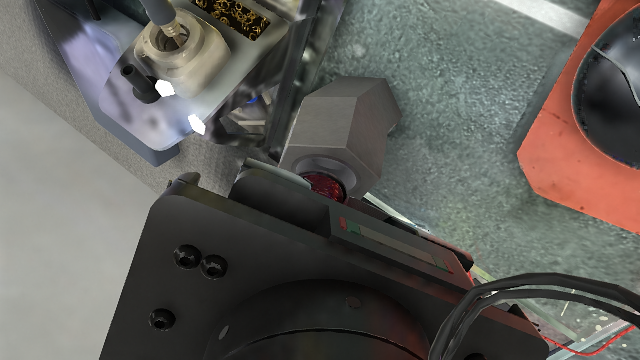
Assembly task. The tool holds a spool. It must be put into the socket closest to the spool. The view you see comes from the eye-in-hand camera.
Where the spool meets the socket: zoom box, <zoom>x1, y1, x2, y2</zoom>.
<zoom>280, 90, 420, 230</zoom>
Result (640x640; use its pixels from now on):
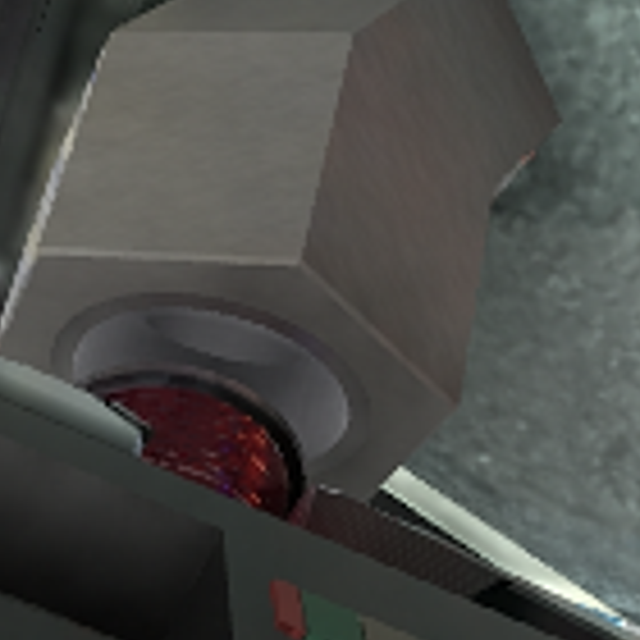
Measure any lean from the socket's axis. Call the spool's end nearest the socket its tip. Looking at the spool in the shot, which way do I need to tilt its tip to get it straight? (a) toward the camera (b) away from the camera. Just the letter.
a
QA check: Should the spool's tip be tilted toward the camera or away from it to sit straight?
The tip should be tilted 13.4° toward the camera.
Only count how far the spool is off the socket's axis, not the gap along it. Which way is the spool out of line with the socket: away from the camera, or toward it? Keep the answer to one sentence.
It is out of line away from the camera.
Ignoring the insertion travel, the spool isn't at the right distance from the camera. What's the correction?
Bring it closer to the camera.
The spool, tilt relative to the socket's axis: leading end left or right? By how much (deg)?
left, 1.1 degrees
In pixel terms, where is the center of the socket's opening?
[209, 393]
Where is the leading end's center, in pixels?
[173, 461]
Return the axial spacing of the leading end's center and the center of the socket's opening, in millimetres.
7 mm
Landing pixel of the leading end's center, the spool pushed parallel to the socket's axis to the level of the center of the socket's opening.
[186, 410]
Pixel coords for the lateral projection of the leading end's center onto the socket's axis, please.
[196, 445]
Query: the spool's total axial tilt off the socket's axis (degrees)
13.4 degrees
